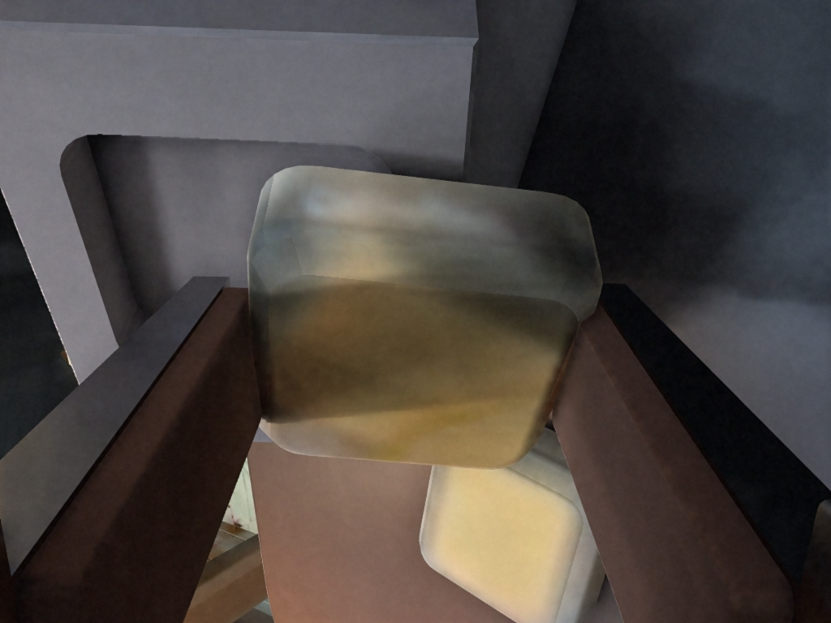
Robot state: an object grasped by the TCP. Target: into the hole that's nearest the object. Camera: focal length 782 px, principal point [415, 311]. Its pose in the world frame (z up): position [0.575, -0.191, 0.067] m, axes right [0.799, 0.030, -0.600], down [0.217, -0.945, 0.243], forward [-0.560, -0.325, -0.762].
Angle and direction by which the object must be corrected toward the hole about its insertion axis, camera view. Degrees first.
6° counterclockwise

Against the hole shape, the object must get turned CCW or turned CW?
CCW

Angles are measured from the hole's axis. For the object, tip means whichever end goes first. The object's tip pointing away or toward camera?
toward

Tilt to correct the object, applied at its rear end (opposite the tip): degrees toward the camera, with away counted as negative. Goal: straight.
3°

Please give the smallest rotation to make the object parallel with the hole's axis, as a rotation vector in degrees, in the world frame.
[-3, -1, 2]

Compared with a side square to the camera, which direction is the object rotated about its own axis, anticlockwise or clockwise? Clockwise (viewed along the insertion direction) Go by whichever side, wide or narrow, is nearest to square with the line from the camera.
clockwise

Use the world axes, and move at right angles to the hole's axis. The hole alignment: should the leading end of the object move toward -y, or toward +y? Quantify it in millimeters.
-y, 0.2 mm

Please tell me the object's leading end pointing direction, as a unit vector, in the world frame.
[-0.54, 0.46, -0.70]

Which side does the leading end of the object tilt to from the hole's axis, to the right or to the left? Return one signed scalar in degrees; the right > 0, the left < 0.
-1

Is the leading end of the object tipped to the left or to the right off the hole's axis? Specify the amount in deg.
left, 1°
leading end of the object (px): [412, 293]
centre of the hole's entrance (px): [243, 272]
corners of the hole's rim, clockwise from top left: [46, 132], [396, 144], [393, 379], [125, 370]
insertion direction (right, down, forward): [0.02, -0.68, 0.73]
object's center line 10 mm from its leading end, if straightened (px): [410, 358]
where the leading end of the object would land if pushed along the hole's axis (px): [413, 276]
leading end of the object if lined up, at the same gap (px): [238, 289]
